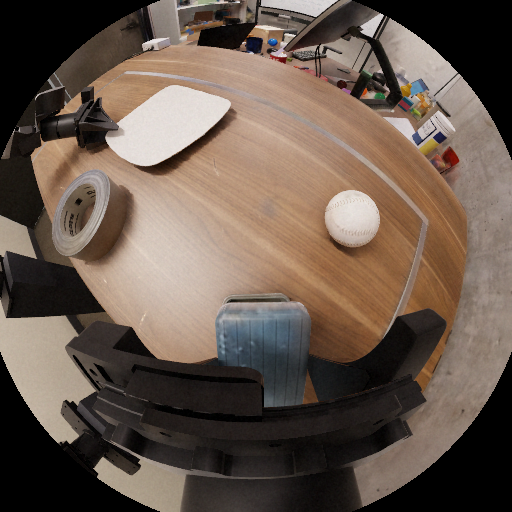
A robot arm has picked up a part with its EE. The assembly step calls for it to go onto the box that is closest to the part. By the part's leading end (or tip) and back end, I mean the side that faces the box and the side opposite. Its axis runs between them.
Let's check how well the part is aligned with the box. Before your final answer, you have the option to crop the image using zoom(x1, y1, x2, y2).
zoom(160, 210, 370, 420)
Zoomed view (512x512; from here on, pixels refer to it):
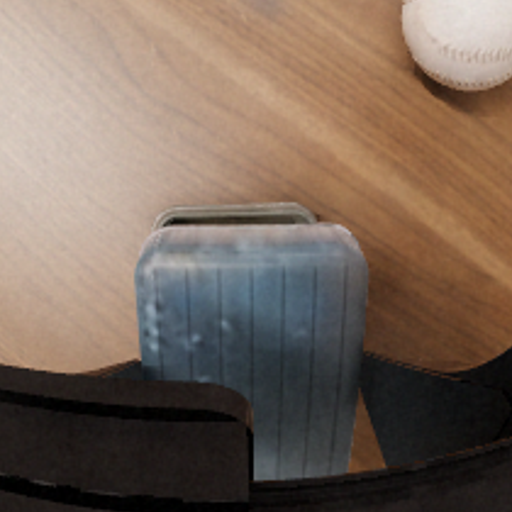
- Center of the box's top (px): (239, 333)
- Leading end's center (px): (250, 372)
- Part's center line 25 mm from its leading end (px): (252, 410)
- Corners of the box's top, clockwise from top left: (154, 212), (316, 208), (316, 431), (165, 440)
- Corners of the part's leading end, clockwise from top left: (138, 224), (361, 220), (339, 473), (160, 476)
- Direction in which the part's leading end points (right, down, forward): [0.01, 0.01, 1.00]
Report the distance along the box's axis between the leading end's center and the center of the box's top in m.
Unclear from this far: roughly 0.0320 to 0.0550 m. A closer look would settle it.
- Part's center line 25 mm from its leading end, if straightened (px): (259, 399)
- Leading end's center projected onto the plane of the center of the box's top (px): (240, 342)
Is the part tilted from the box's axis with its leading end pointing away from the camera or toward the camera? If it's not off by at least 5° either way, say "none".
Toward
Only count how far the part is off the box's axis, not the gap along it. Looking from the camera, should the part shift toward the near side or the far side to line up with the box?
Near side
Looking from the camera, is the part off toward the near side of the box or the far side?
Far side
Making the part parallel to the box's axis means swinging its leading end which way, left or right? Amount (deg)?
Left, 8°
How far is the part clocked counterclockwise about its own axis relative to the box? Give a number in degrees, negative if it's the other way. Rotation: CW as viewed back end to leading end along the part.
0
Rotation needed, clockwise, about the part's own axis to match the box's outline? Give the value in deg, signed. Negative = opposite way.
0
